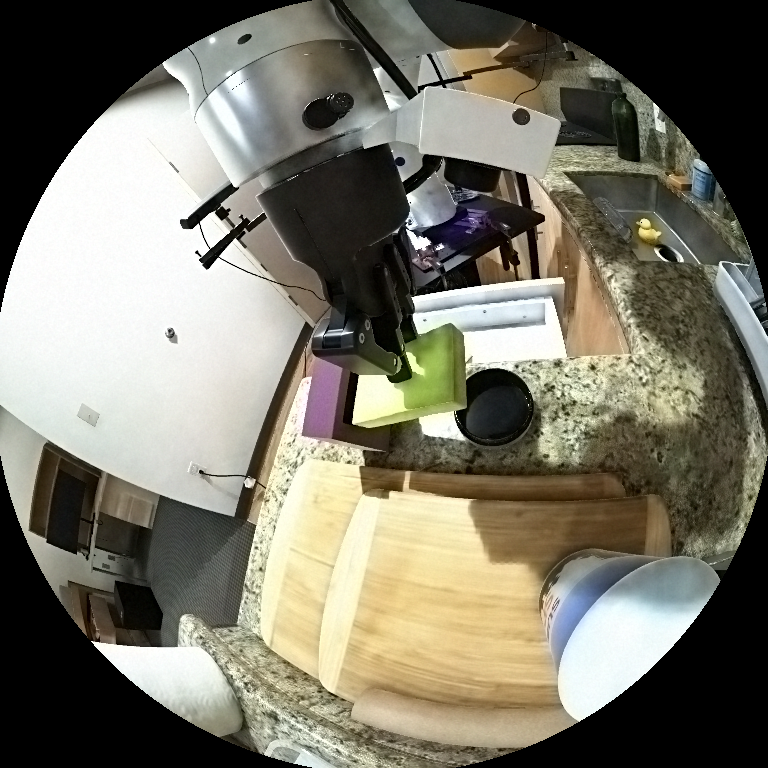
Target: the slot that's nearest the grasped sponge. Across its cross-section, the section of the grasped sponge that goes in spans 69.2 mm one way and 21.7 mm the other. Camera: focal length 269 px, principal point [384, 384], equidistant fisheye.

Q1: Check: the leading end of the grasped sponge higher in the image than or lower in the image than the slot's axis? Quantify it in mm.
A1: lower, 5 mm
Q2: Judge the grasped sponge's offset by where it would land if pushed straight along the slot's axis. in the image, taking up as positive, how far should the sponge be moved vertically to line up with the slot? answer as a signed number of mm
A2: +5 mm
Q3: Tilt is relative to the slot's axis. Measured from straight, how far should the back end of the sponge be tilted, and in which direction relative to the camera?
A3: 17°, away from the camera
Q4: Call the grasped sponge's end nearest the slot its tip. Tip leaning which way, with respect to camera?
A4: Away from the camera.
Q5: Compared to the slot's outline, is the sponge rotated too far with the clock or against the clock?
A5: with
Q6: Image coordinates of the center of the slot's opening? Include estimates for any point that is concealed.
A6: [354, 390]
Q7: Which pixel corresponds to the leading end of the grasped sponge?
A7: [363, 395]
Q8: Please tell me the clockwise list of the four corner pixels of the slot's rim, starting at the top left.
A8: [352, 353], [365, 362], [357, 427], [342, 422]
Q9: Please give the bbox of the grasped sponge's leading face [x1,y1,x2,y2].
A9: [351, 362, 374, 428]
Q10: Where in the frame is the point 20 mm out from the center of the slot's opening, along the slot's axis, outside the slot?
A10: [371, 389]
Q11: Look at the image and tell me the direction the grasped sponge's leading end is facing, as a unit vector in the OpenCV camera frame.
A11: [-0.68, 0.23, 0.69]
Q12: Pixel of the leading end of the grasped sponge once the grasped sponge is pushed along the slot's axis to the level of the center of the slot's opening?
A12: [354, 395]
